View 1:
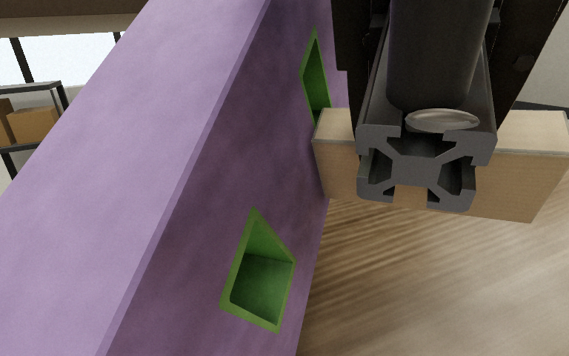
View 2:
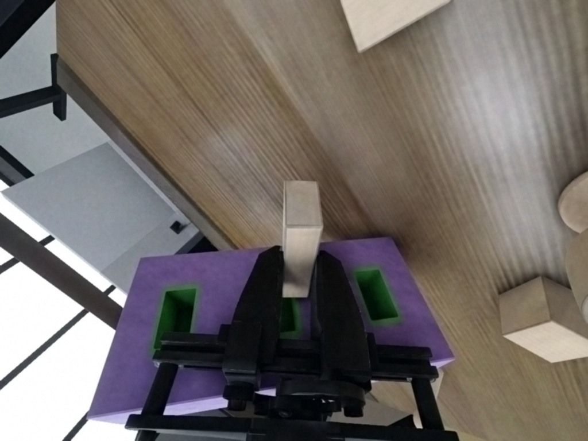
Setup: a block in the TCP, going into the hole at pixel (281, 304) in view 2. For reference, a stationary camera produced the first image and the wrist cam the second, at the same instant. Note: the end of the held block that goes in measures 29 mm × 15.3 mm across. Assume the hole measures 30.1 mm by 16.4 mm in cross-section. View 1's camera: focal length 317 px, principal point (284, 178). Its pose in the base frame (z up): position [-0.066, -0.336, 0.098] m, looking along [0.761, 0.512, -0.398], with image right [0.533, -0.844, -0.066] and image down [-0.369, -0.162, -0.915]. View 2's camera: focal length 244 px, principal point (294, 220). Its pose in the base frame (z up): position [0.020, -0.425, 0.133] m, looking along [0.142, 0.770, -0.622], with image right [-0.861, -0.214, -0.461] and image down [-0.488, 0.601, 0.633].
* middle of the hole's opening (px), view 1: (319, 97)
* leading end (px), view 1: (323, 155)
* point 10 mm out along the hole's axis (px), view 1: (352, 97)
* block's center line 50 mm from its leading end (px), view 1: (499, 167)
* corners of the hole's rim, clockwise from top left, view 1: (315, 36), (331, 110), (322, 148), (301, 78)
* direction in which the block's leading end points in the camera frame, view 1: [-0.93, -0.10, 0.37]
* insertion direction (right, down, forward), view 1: [-0.93, -0.09, 0.36]
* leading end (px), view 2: (294, 275)
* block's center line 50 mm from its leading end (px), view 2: (300, 218)
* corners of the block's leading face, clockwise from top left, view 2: (282, 255), (305, 255), (308, 298), (281, 298)
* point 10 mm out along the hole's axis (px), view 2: (281, 295)
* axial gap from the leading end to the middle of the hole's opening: 0.4 mm
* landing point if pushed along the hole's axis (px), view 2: (294, 275)
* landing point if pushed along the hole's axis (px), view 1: (322, 155)

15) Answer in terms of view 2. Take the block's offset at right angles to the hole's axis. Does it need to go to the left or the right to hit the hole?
left

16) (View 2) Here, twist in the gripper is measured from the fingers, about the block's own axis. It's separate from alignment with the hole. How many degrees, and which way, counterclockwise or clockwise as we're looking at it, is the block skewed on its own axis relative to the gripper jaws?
4 degrees counterclockwise

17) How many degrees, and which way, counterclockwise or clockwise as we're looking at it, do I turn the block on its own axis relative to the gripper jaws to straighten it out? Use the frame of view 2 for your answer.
4 degrees clockwise

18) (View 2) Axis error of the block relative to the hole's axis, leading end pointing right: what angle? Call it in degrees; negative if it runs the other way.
0

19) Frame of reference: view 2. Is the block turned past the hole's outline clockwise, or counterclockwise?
clockwise

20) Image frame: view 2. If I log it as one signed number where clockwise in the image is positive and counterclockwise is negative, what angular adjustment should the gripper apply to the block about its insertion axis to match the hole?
-7°

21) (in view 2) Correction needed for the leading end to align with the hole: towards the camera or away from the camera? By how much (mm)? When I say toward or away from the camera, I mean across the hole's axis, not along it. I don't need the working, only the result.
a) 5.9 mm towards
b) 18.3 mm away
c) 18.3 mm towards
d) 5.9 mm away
c

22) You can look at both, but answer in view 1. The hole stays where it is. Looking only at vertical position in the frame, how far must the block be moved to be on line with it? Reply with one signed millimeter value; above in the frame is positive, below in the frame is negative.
+18.1 mm

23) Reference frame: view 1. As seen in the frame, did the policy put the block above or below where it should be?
Below
